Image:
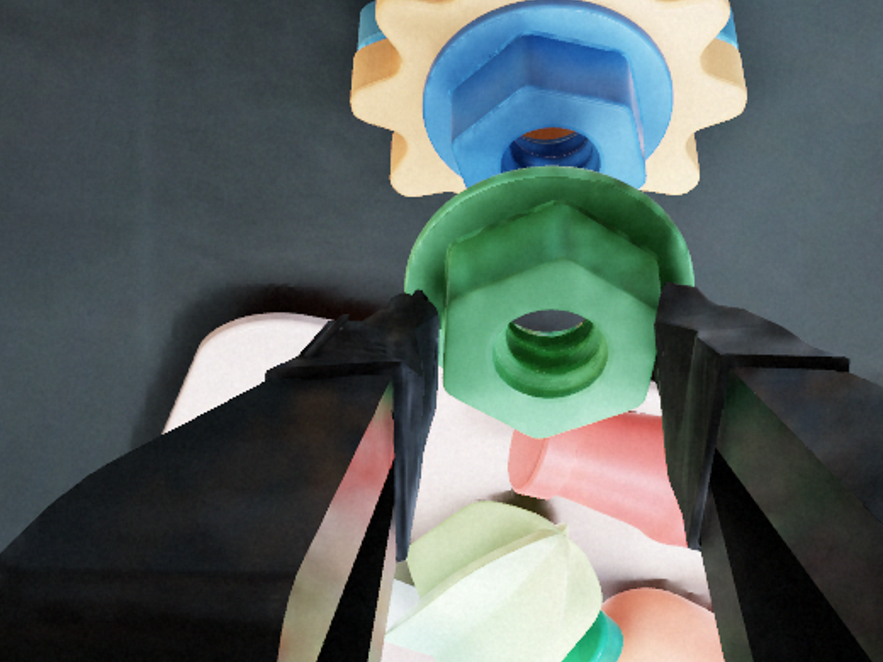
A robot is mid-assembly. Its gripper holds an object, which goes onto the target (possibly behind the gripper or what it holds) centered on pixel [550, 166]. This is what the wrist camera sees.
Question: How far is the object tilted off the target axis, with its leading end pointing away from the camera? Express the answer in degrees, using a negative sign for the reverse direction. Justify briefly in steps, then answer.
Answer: Leading end at (548, 288)
10 mm back along its center line: (549, 341)
If it were straight, that would be at (550, 353)
The difference has a component of 10.8 px nearer to the camera
At about 5.46 px/mm, that's 10.8 / 5.46 = 2.0 mm
Its rear end leans asin(2.0 / 10) = 12° that way, so its leading end points further from the camera
So: 12
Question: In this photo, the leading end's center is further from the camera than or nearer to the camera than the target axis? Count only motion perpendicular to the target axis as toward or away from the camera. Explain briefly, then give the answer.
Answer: Leading end at (548, 288), target at (550, 166)
Gap along the axis ≈ 23.6 mm
Pushed straight on, it lands at (543, 151)
Its miss has a component of 15.6 px nearer to the camera
Scale that way ≈ 5.73 px/mm
Offset = 15.6 / 5.73 = 2.7 mm
So: nearer
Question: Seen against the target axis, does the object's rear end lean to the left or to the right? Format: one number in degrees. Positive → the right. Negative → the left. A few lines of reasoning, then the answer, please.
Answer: Leading end at (548, 288)
10 mm back along its center line: (549, 341)
If it were straight, that would be at (550, 353)
The difference has a component of 0.7 px to the left
At about 8.71 px/mm, that's 0.7 / 8.71 = 0.1 mm
Its rear end leans asin(0.1 / 10) = 1° that way, so its leading end points to the right
So: -1
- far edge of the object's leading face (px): (552, 394)
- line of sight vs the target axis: 43°
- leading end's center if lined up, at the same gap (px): (556, 302)
